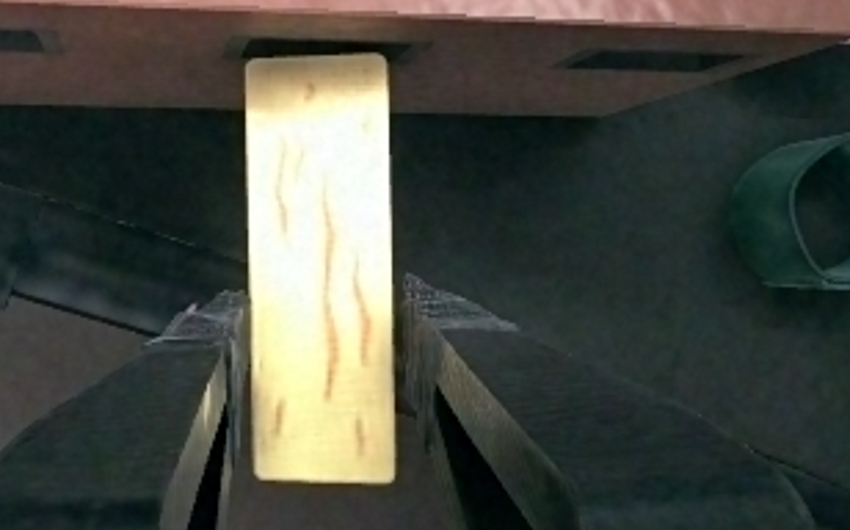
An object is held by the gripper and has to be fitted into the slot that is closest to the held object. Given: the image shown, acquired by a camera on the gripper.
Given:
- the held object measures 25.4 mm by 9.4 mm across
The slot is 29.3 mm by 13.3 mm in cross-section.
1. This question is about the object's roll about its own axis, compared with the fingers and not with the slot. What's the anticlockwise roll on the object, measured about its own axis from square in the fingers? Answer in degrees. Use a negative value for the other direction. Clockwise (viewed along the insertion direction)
6
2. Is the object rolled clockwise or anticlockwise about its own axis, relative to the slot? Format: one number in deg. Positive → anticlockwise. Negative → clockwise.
16
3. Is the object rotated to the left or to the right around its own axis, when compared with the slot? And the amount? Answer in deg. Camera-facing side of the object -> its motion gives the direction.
Left, 16°
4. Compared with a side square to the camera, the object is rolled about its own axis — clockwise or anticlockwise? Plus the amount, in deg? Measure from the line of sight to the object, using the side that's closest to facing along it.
Anticlockwise, 3°
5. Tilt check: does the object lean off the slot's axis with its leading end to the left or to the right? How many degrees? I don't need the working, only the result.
0°
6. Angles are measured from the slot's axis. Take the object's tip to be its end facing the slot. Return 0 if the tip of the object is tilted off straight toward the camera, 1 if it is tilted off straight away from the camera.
0
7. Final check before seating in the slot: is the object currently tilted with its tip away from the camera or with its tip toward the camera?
It is tilted with its tip 5° toward the camera.
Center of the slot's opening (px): [324, 51]
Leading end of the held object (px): [316, 59]
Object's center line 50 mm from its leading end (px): [322, 333]
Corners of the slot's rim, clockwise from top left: [249, 38], [414, 44], [390, 62], [240, 57]
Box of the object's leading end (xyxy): [244, 52, 386, 65]
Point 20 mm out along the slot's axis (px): [326, 160]
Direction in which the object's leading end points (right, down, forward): [-0.02, -1.00, 0.01]
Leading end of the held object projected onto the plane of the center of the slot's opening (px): [316, 51]
